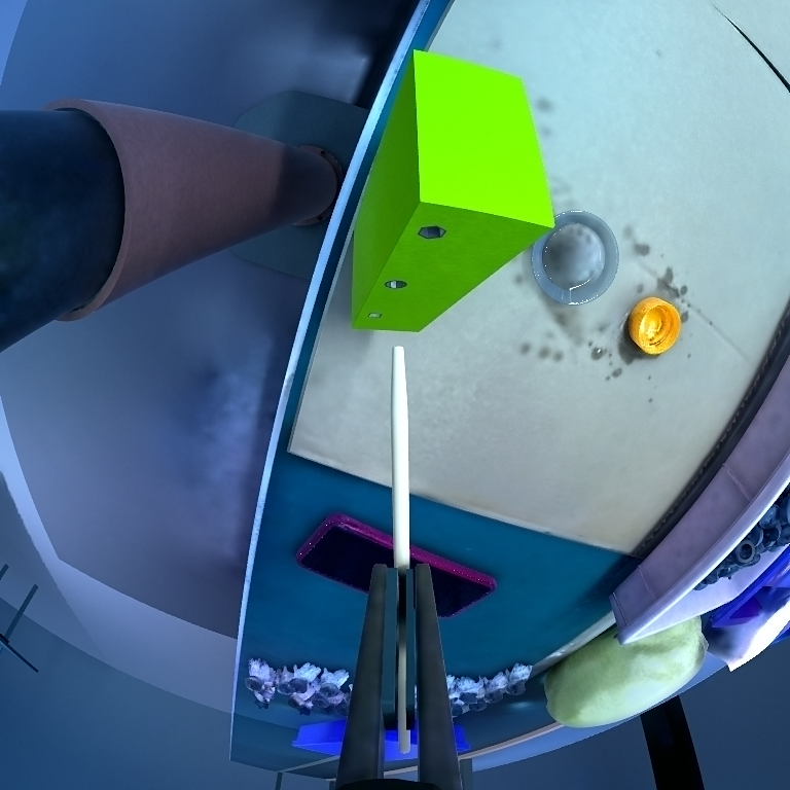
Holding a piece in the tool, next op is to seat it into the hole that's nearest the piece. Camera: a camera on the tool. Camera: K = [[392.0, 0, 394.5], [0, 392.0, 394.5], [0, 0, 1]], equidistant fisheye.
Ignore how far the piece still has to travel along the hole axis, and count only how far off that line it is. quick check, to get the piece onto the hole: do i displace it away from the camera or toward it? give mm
toward the camera, 3.3 mm

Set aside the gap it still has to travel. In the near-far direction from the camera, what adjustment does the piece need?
Move it nearer the camera.

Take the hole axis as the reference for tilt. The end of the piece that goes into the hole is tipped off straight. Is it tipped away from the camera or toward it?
toward
